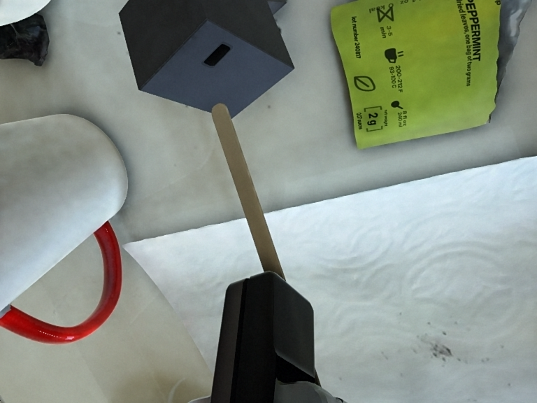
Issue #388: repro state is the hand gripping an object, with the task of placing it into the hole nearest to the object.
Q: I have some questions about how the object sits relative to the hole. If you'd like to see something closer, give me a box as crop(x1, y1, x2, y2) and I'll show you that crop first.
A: crop(110, 30, 330, 250)
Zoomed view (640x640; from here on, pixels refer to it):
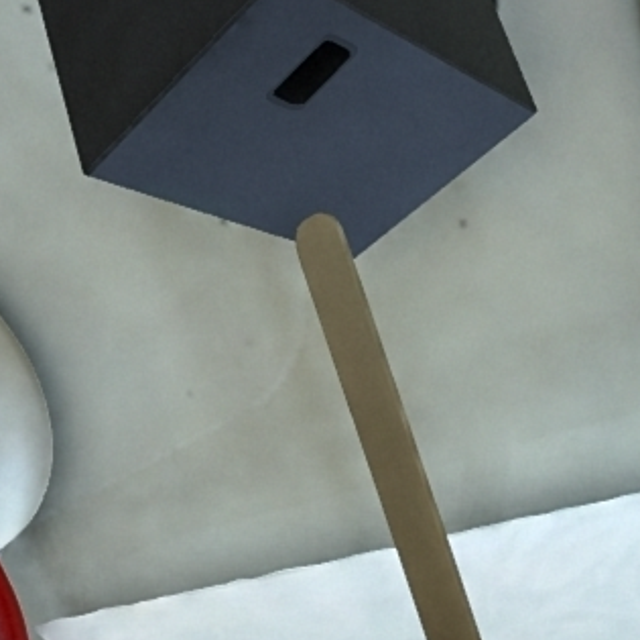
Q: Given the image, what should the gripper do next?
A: Swing the object's rear end 10.5° nearer to the camera, pivoting on its leading end. Twist it 2.5° anticlockwise, as seen from its rear end. Move the object 4.9 mm to the right and 1.8 mm further from the camera. Then slide it straight in.
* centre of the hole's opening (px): (312, 74)
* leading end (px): (312, 218)
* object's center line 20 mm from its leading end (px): (372, 401)
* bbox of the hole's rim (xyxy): [273, 40, 350, 104]
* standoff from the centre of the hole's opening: 18.1 mm
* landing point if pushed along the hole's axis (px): (265, 77)
